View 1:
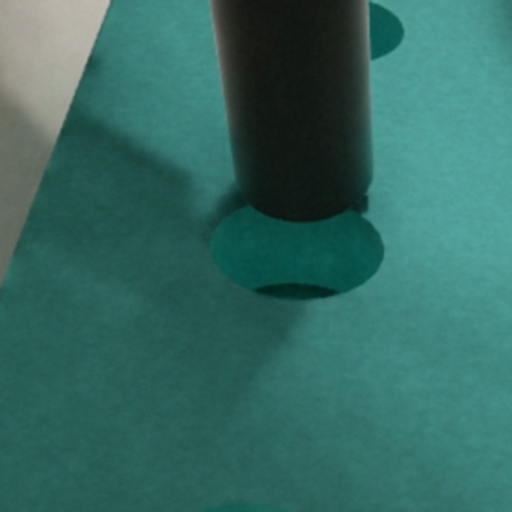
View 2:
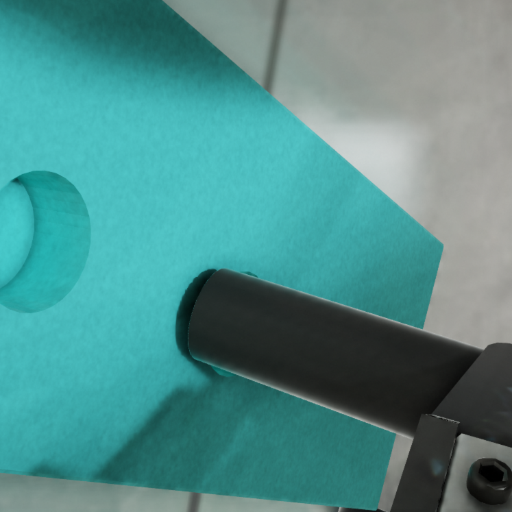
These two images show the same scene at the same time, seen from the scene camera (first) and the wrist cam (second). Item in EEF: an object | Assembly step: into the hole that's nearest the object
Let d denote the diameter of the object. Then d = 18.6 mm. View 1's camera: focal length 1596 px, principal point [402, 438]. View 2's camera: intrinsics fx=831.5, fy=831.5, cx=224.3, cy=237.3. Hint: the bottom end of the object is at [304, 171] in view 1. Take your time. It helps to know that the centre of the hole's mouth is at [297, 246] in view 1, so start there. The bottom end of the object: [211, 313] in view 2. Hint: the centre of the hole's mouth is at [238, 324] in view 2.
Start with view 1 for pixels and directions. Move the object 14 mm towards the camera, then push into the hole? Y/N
No. Swing the object's rear end 5° right and 14° away from the camera, pivoting on its leading end. Then make that move, and slide it straight in.

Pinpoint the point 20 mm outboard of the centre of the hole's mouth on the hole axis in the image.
[301, 110]

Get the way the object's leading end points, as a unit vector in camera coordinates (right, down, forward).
[0.01, 0.55, 0.83]

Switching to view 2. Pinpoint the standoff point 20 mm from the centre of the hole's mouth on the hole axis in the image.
[319, 344]

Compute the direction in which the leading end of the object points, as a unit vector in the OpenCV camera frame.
[-0.88, -0.26, 0.40]

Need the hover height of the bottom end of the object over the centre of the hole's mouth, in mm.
3 mm

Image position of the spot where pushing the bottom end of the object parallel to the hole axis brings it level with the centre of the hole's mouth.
[201, 311]

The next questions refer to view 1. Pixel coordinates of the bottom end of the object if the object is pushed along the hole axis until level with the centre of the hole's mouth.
[303, 187]
